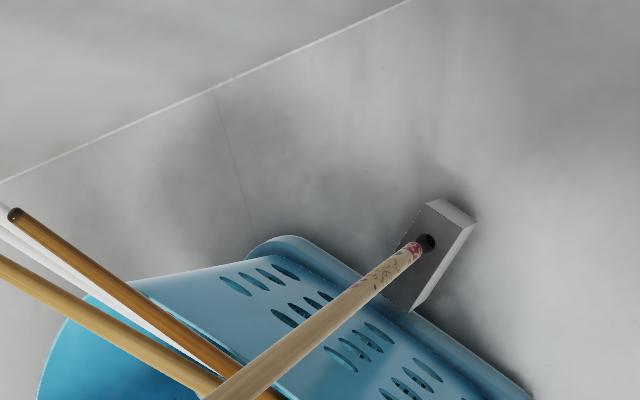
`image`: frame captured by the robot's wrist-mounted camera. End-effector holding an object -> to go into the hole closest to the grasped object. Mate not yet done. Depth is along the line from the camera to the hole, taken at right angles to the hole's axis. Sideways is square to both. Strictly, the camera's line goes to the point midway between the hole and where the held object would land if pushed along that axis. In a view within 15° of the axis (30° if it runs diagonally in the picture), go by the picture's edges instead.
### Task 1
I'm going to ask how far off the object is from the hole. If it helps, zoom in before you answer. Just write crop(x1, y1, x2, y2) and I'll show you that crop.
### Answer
crop(360, 200, 460, 300)
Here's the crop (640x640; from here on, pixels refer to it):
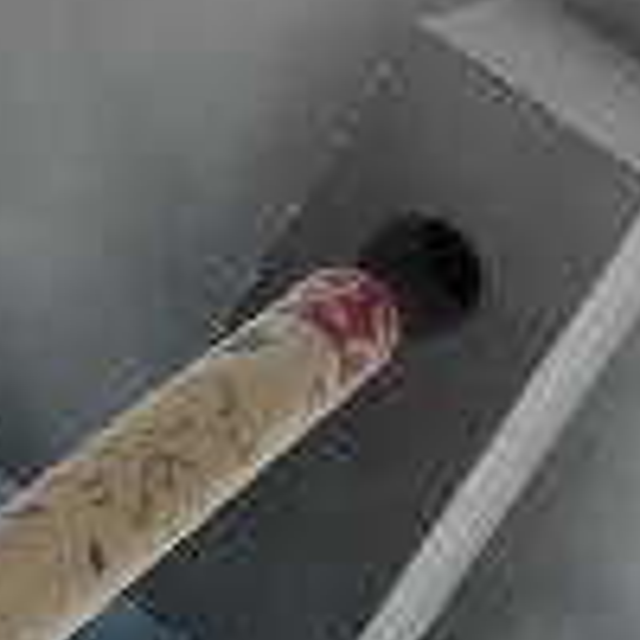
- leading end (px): [347, 319]
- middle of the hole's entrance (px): [418, 278]
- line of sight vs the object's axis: 19 deg
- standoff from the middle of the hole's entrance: 12 mm
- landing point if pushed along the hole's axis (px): [399, 293]
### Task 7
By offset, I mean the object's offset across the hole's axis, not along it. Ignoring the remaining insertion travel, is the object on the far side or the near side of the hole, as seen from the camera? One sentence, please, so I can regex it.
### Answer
It is on the far side.
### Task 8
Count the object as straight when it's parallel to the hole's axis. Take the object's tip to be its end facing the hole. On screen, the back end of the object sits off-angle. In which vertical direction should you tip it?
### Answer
Up
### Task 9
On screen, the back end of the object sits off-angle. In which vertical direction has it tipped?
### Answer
Down
